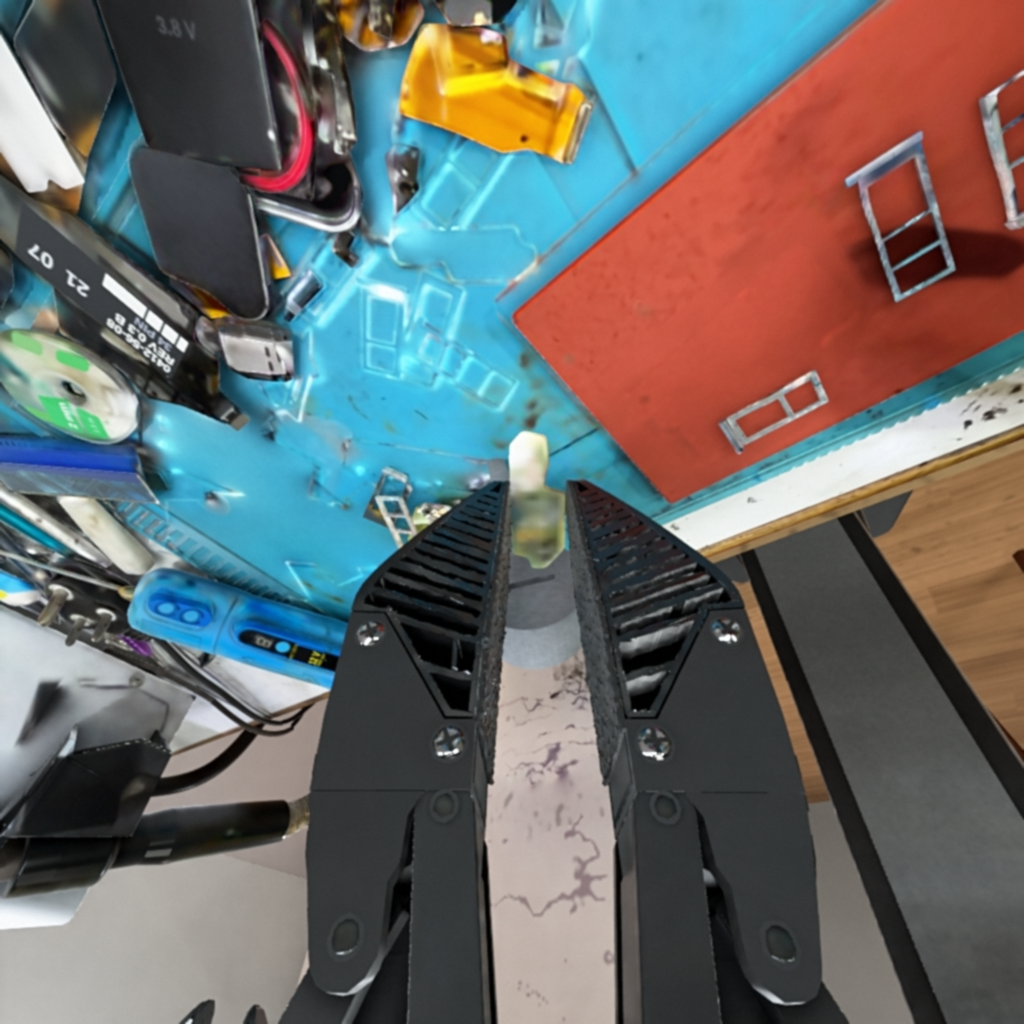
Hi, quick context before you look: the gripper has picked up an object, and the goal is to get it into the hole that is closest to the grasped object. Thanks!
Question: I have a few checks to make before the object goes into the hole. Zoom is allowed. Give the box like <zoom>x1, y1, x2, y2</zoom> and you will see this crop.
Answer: <zoom>400, 380, 650, 630</zoom>
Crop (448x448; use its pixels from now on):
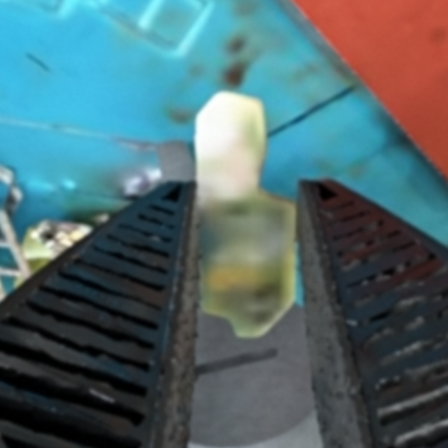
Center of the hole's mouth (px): (232, 362)
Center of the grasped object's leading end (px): (254, 336)
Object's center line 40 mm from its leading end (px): (220, 127)
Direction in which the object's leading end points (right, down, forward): [0.15, 0.80, 0.58]
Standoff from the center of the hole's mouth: 0.60 cm
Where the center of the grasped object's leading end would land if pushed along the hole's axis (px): (257, 359)
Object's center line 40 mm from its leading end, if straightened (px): (226, 141)

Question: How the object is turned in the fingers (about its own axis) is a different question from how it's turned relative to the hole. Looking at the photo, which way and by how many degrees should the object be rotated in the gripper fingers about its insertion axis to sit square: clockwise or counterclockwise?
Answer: clockwise, 3°

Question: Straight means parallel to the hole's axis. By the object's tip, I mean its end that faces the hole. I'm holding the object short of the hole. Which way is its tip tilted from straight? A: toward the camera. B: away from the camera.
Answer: A

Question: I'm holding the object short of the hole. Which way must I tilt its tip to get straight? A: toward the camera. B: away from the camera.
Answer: B

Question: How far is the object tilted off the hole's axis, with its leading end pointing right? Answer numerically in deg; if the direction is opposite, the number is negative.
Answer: 1

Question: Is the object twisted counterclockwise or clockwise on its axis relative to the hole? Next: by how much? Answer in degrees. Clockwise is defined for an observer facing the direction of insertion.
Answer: Clockwise, 8 degrees

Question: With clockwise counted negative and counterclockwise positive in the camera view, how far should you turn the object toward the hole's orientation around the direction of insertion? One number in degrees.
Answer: +8°
